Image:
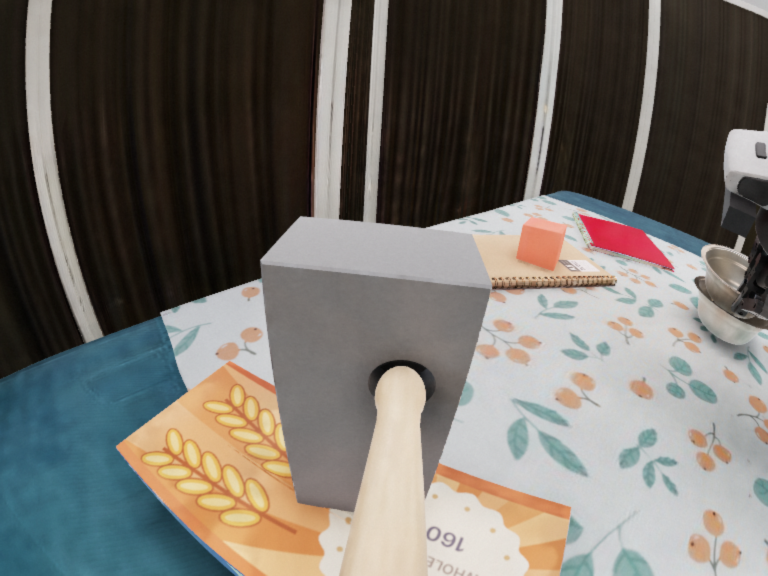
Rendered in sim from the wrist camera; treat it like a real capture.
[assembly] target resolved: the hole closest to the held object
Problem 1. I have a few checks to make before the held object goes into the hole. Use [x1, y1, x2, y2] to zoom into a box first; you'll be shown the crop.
[260, 260, 560, 560]
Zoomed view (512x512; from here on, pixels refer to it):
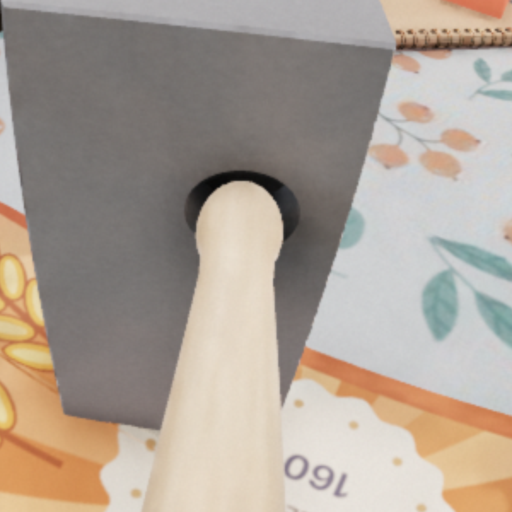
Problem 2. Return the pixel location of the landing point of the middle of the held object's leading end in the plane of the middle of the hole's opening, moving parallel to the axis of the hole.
(243, 184)
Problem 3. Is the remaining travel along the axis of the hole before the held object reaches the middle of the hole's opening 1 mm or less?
yes
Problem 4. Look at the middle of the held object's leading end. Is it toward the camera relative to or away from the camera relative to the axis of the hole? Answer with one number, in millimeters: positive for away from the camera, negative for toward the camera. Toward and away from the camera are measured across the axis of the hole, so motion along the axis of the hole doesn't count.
-5.7
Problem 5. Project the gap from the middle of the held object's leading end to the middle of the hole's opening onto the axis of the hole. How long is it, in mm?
0.9 mm
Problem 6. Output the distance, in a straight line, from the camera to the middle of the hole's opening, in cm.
8.9 cm
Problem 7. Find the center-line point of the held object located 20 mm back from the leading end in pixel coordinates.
(232, 318)
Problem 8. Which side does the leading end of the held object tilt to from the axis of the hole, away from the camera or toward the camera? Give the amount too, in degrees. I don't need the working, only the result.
8° toward
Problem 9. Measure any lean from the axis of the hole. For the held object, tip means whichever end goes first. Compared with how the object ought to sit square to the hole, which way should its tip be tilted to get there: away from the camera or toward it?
Away from the camera
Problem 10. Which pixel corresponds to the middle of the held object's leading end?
(242, 189)
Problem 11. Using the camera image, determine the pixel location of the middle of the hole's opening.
(241, 214)
